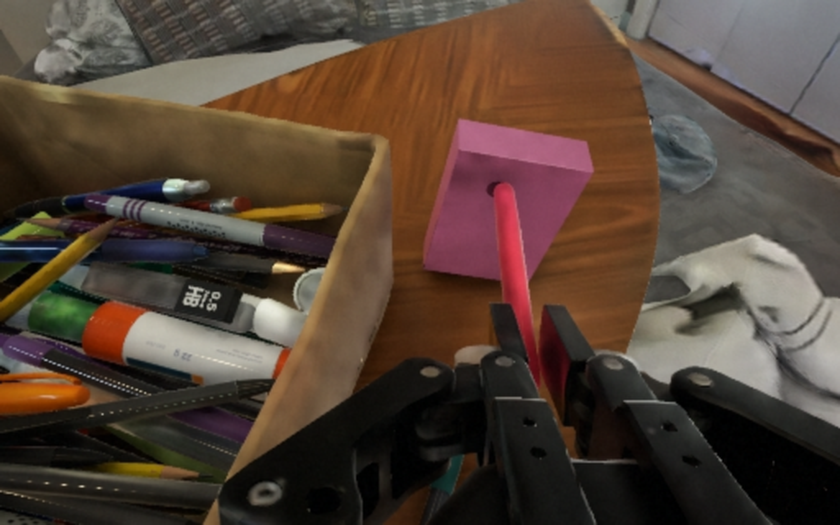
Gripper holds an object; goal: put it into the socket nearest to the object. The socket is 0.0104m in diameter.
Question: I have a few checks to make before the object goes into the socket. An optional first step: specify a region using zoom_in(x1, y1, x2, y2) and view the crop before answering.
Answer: zoom_in(420, 100, 590, 270)
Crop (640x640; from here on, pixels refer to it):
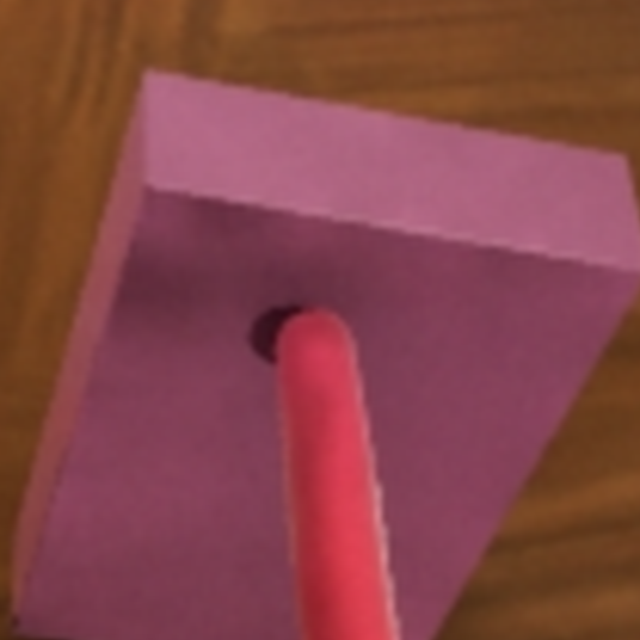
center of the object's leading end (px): [312, 330]
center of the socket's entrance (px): [290, 335]
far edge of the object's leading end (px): [314, 357]
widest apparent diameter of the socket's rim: 84 px
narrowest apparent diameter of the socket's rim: 60 px
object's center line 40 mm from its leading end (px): [341, 577]
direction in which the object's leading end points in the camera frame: [0.04, -0.73, 0.68]
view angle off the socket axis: 44°
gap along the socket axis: 9.5 mm
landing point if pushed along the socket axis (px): [308, 276]
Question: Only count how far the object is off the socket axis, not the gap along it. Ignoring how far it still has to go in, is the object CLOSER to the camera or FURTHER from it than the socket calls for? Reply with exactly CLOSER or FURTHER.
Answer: CLOSER
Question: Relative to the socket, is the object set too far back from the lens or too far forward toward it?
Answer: Too far forward toward the lens, 9.6 mm.
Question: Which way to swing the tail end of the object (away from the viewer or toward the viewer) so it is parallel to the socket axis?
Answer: away
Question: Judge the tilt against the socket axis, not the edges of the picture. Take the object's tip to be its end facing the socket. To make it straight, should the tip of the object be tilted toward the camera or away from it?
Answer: The tip should be tilted 4° toward the camera.
